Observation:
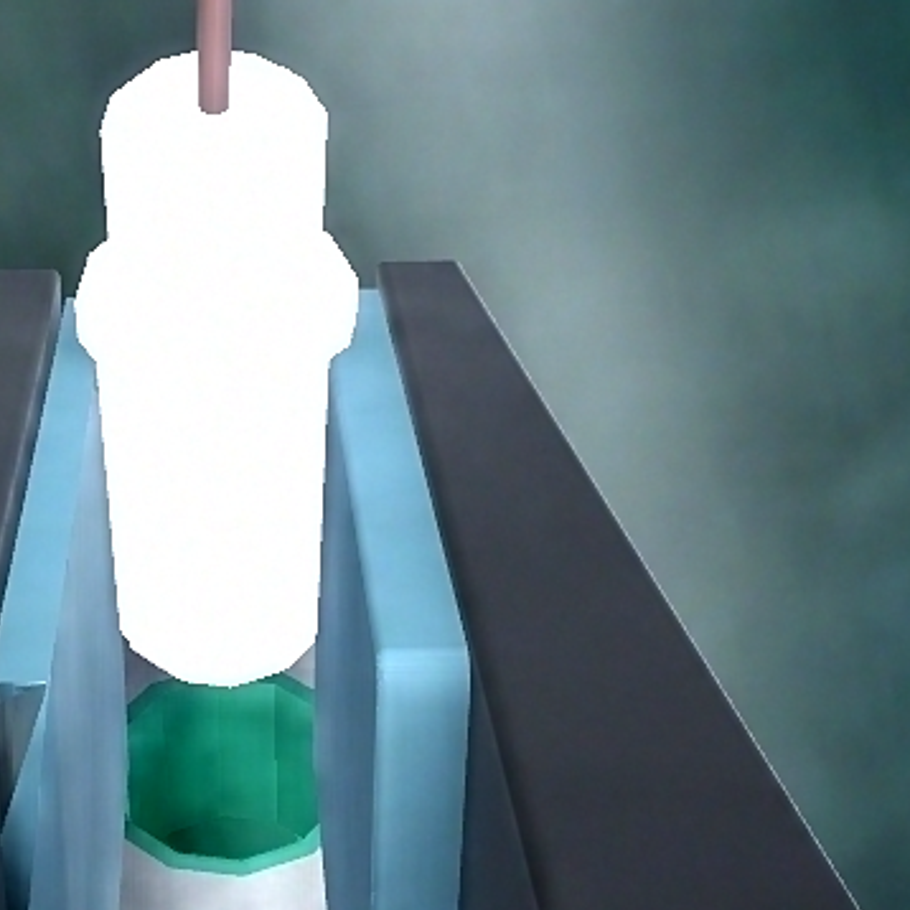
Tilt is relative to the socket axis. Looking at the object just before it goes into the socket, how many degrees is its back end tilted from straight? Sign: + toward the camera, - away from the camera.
+6°
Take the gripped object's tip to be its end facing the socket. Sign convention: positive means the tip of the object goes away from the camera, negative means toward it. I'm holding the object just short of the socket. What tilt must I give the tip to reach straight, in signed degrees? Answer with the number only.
-6
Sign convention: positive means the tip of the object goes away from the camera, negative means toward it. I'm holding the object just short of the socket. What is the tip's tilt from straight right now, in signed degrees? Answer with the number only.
6
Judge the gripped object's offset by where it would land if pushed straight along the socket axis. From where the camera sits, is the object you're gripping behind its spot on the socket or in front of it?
Behind
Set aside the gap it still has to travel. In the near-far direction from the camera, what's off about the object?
It's too far from the camera.
